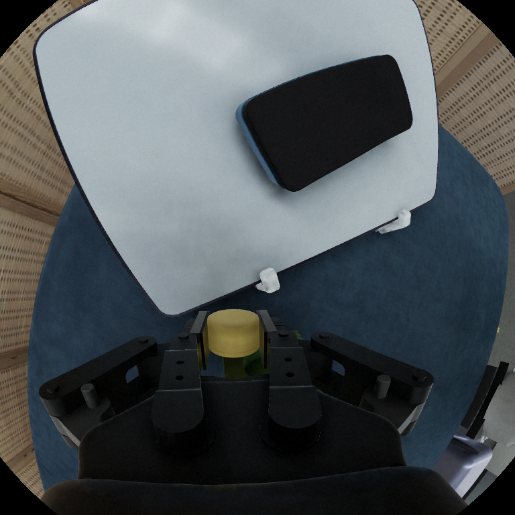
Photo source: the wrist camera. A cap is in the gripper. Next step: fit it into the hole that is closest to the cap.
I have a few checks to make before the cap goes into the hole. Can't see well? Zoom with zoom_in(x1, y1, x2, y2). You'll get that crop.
zoom_in(120, 270, 320, 470)
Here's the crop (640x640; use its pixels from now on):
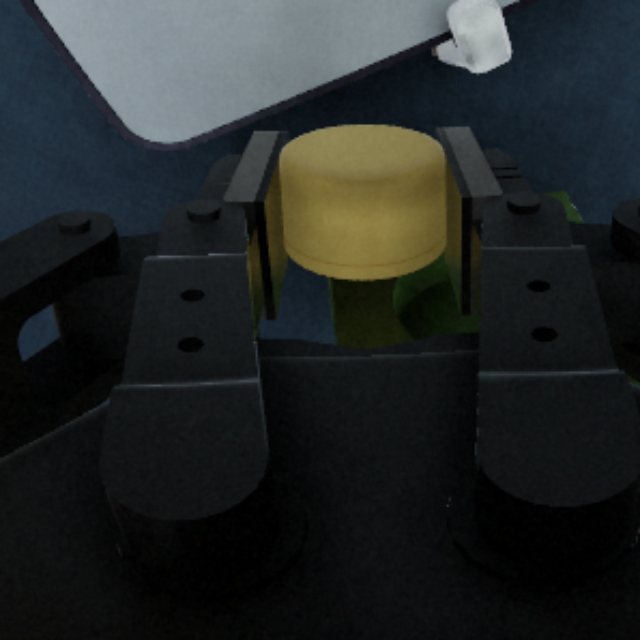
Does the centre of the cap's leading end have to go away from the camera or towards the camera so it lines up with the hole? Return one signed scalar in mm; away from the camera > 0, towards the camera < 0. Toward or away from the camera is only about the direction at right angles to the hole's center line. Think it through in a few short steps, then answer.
Leading end at (365, 239), hole at (481, 296)
Gap along the axis ≈ 10.6 mm
Pushed straight in, it lands at (367, 278)
Its miss has a component of 16.6 px away from the camera
Scale that way ≈ 3.56 px/mm
Offset = 16.6 / 3.56 = 4.7 mm
So: -4.7
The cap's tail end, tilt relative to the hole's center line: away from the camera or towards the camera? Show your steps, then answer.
Leading end at (365, 239)
10 mm back along its center line: (363, 192)
If it were straight, that would be at (363, 199)
The difference has a component of 7.9 px away from the camera
At about 3.36 px/mm, that's 7.9 / 3.36 = 2.4 mm
Its tail end leans asin(2.4 / 10) = 14° that way, so its leading end points towards the camera
So: away
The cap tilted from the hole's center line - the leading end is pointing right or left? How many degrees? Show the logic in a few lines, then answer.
Leading end at (365, 239)
10 mm back along its center line: (363, 192)
If it were straight, that would be at (363, 199)
The difference has a component of 0.6 px left
At about 5.46 px/mm, that's 0.6 / 5.46 = 0.1 mm
Its tail end leans asin(0.1 / 10) = 1° that way, so its leading end points right
So: right, 1 degree
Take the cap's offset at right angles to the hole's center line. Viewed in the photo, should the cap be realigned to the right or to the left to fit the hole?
Right
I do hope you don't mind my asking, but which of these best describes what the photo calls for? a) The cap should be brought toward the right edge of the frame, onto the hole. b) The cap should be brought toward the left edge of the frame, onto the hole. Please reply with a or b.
a
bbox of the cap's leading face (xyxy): [284, 205, 447, 281]
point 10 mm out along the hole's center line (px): (483, 259)
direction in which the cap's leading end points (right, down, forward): [0.00, 0.99, 0.10]
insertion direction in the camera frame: [-0.02, 0.94, 0.33]
